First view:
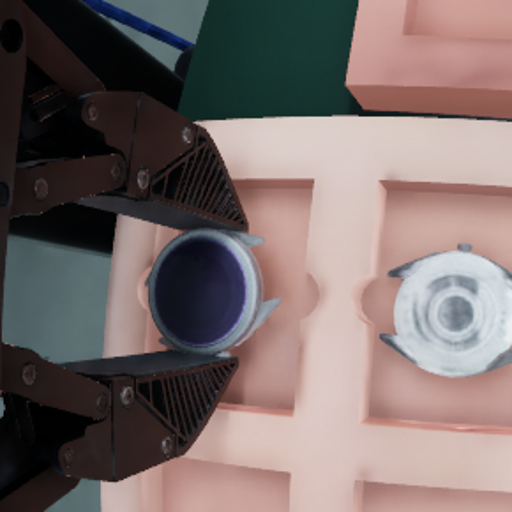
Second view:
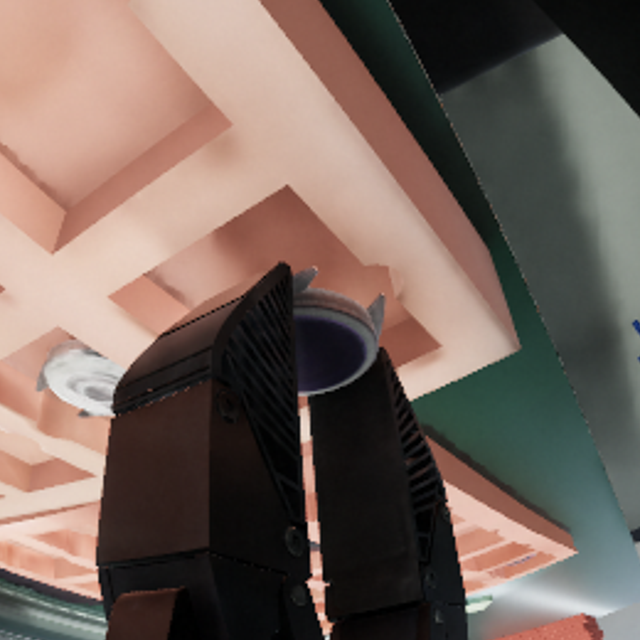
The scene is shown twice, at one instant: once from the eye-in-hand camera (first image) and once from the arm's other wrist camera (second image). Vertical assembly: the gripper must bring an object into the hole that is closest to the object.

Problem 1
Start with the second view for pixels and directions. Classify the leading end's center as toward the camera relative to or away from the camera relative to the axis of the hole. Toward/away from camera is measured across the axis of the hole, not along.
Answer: Toward

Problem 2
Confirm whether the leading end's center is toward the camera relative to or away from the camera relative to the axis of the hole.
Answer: Toward

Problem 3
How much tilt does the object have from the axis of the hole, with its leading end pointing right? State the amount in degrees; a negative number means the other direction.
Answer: 1

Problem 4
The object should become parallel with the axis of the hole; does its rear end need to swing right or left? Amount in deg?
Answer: Right, 1°

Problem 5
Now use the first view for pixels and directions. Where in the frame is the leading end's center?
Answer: [212, 292]

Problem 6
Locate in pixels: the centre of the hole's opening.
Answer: [222, 293]

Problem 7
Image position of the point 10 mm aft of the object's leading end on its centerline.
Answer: [198, 291]

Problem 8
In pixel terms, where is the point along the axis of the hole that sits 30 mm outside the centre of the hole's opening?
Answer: [179, 289]

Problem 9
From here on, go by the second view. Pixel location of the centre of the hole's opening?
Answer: [286, 327]

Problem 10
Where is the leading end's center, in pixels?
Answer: [296, 328]

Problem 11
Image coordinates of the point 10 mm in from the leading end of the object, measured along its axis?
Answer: [298, 358]

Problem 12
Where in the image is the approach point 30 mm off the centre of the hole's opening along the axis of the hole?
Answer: [292, 424]

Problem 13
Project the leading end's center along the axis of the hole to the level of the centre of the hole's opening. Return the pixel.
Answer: [295, 323]

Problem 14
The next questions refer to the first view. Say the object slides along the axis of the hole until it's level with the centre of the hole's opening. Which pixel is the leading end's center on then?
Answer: [214, 292]

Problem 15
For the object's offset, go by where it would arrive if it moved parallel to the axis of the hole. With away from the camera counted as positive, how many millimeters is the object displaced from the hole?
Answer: 3 mm
